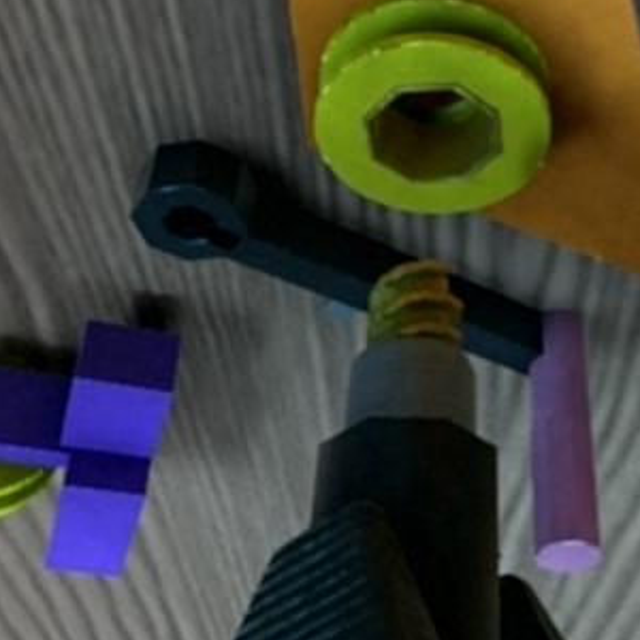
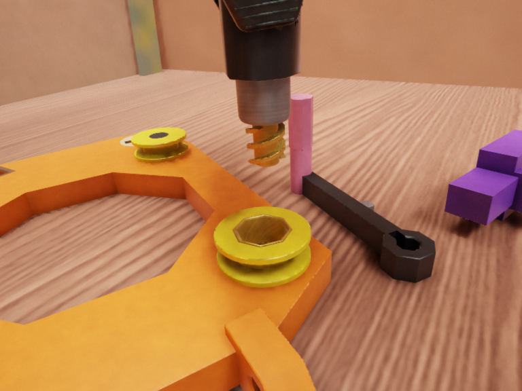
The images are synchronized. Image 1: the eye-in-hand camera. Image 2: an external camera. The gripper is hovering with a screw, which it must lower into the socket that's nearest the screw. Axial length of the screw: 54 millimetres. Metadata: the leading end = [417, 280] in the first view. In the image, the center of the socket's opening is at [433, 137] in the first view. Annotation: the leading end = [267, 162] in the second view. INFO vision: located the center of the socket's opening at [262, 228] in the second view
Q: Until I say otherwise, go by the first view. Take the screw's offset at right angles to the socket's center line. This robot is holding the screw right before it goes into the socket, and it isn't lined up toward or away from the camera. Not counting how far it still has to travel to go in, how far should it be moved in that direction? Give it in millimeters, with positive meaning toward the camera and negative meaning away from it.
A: +2.8 mm
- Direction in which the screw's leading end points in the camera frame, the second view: [0.05, 0.88, 0.47]
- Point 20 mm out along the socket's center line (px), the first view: [430, 242]
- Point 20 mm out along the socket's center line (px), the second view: [258, 176]
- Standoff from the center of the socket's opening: 2.44 cm
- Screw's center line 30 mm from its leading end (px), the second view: [262, 65]
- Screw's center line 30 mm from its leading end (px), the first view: [408, 479]
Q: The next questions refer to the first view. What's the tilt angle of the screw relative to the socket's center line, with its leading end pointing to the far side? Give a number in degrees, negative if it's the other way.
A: 0.5
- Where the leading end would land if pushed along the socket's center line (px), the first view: [422, 151]
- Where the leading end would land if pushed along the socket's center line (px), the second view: [270, 226]
